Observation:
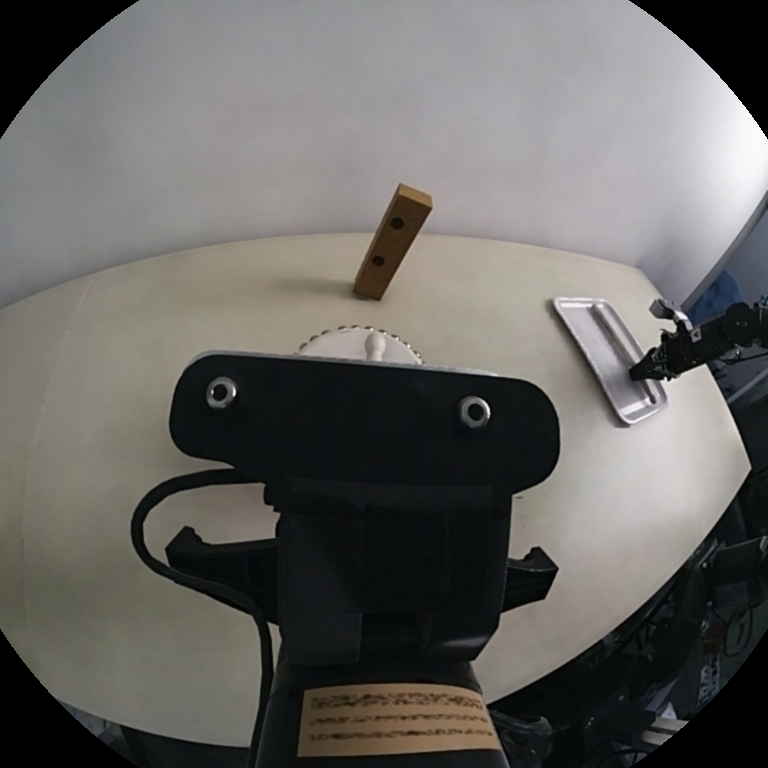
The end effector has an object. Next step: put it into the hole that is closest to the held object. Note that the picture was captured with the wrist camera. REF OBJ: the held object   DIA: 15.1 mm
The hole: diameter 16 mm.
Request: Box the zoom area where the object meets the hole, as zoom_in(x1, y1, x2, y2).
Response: zoom_in(290, 140, 520, 370)
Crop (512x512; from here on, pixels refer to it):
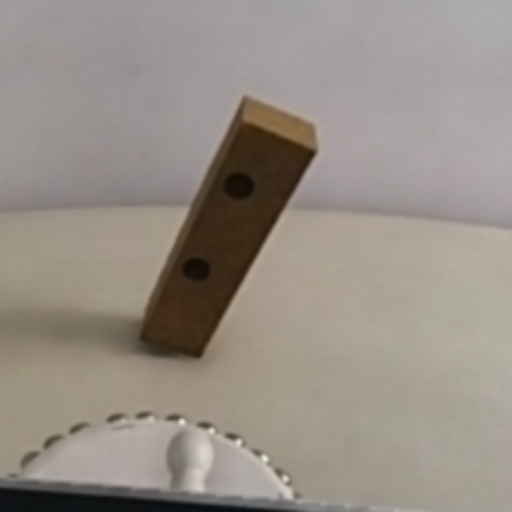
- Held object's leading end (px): [191, 431]
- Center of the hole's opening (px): [238, 186]
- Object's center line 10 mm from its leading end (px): [189, 458]
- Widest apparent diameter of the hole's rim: 31 px
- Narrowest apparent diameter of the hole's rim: 26 px
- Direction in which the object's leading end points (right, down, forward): [0.06, -0.93, 0.35]
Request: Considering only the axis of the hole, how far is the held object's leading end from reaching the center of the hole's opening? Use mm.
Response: Hard to tell from this far: probably 146 to 185 mm. A closer look would settle it.
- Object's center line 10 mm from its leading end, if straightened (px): [188, 454]
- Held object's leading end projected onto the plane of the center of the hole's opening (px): [219, 174]
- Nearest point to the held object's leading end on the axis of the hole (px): [220, 445]
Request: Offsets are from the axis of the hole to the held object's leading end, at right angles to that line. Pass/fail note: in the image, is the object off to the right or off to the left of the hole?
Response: Off to the left
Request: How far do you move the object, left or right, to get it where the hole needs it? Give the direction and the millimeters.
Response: 10 mm right
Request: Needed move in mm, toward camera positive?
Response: -6 mm
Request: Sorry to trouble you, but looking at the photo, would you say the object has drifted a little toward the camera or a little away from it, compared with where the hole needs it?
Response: toward
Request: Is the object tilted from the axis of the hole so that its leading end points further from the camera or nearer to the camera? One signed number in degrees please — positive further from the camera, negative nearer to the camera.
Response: -12
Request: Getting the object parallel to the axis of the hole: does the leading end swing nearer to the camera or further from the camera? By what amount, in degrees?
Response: 12° further
